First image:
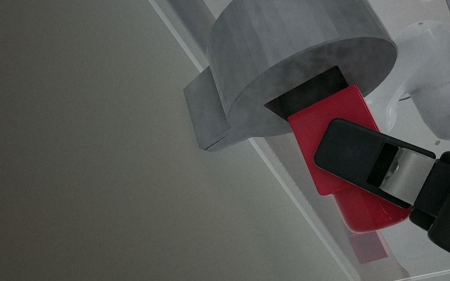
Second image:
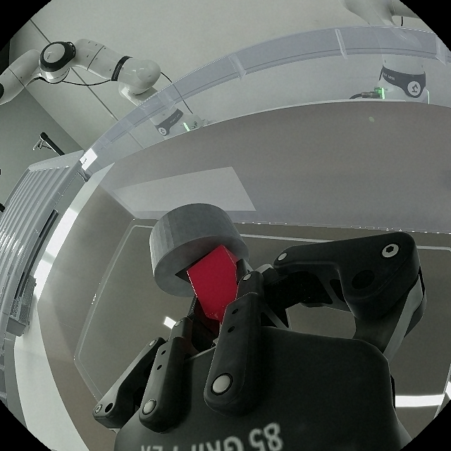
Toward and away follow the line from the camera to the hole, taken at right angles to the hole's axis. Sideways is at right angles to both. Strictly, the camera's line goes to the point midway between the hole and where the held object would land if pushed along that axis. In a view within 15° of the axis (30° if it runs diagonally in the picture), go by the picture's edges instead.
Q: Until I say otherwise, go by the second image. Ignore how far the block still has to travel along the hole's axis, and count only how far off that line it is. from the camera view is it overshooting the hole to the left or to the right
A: to the right

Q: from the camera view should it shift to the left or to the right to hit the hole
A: to the left

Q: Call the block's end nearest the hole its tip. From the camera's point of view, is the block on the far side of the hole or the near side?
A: The near side

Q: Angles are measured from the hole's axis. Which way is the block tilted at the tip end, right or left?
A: Left

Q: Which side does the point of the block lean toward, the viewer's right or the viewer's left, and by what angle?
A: The viewer's left, 4°

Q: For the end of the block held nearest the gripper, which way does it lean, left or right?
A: right
